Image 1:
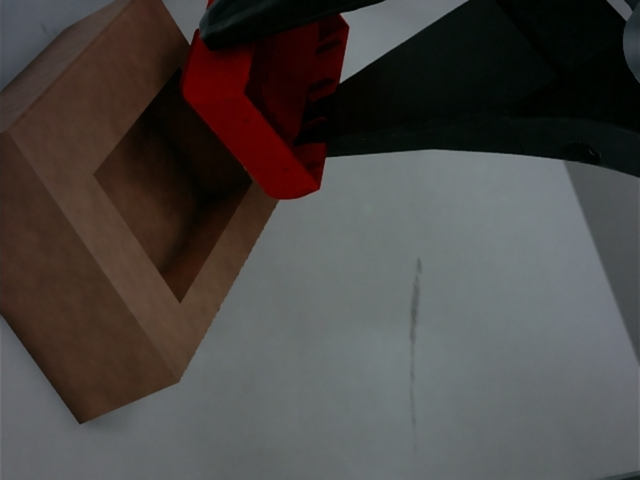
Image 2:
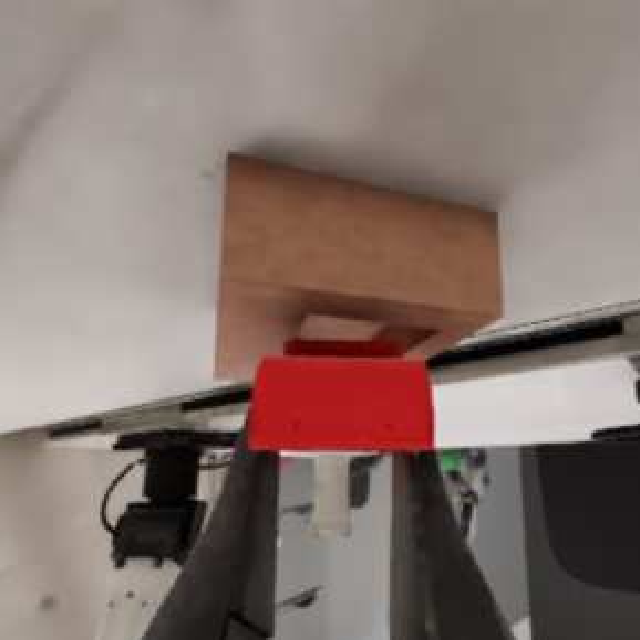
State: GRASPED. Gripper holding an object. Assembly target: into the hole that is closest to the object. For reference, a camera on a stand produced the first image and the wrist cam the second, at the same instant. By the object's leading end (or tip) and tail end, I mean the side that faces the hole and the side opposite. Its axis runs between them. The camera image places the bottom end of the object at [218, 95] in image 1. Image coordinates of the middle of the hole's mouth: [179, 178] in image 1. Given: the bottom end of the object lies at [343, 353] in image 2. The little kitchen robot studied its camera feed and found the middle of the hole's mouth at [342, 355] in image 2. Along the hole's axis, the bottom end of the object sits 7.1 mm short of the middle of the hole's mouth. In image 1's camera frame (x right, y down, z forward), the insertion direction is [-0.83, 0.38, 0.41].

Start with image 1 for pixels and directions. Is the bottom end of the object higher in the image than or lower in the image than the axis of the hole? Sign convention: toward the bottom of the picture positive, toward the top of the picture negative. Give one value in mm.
-13.4
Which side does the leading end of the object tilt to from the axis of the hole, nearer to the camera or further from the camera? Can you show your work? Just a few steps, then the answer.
If it were straight, the object would be seen about 65° from end-on
It's seen about 62° from end-on
Its tail end leans 65 - 62 = 3° nearer to the camera, so its leading end points further from the camera
Answer: further
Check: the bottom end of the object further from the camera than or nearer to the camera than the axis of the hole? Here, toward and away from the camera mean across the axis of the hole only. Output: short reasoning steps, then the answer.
Image 1: leading end at [218, 95], hole at [179, 178]
Image 2: leading end at [343, 353], hole at [342, 355]
Let g be the gap along the axis, d the offset away from image 1's camera, and s the offset downward in image 1
s ≈ -13.4 mm
In image 1 it looks 17.3 mm out along the axis: 0.89 g + 0.46 d + 0.01 s = 17.3
In image 2 it looks -0.6 mm out along the axis: 0.96 g - 0.24 d + 0.13 s = -0.6
Solving: g = 7.2 mm, d = 24.0 mm
Answer: further
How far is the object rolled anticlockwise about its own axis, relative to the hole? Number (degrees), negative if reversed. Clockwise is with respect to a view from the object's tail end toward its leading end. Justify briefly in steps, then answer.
Across its leading end, its midline runs from [186, 56] to [250, 133]
Matched to the hole, that would run from [189, 48] to [246, 141]
So it's rolled about 16° anticlockwise
Answer: 16
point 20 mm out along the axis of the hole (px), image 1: [250, 143]
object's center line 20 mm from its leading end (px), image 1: [286, 63]
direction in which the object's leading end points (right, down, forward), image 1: [-0.83, 0.34, 0.45]
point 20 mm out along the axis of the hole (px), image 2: [342, 420]
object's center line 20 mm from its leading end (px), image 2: [342, 434]
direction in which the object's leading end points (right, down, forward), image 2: [0.00, -0.99, 0.13]
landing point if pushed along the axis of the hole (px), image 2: [343, 325]
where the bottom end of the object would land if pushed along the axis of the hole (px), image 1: [195, 107]
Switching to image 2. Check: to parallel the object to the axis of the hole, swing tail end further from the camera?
no
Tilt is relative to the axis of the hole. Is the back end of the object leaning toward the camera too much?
No
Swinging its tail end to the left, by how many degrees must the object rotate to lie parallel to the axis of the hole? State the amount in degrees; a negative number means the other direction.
0
